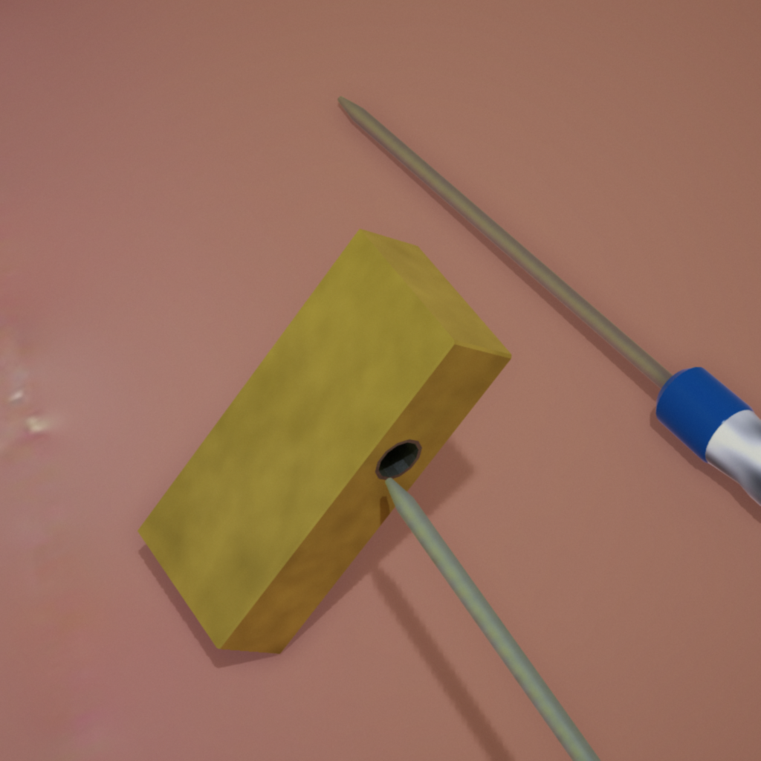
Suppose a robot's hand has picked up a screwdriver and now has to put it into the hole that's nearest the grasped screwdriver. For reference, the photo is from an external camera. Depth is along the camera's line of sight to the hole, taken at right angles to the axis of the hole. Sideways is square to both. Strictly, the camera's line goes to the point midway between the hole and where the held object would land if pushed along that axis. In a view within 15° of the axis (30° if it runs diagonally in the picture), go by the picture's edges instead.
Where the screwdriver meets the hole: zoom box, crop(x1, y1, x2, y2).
crop(320, 410, 520, 610)
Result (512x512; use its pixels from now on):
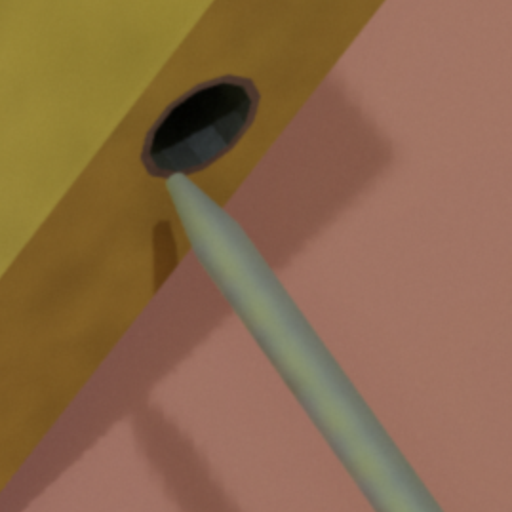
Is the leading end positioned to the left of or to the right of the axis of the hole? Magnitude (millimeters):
Left, 4 mm
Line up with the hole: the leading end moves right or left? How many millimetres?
Right, 4 mm
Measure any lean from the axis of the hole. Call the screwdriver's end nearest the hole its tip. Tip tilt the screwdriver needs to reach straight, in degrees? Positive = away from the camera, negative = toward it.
-3°
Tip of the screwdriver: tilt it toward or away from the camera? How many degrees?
Toward, 3°
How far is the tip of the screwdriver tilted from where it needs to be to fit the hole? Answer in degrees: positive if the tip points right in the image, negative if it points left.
+2°
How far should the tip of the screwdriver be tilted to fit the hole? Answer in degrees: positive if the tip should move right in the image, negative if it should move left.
-2°
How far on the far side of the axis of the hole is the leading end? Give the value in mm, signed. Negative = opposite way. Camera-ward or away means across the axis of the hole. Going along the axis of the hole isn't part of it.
-2
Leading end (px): [174, 180]
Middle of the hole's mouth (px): [200, 127]
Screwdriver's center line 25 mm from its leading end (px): [335, 407]
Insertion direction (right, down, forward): [-0.52, -0.65, 0.56]
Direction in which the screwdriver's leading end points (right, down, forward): [-0.47, -0.65, 0.60]
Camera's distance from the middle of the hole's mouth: 45.6 cm
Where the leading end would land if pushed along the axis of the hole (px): [150, 149]
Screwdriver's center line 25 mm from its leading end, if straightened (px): [350, 405]
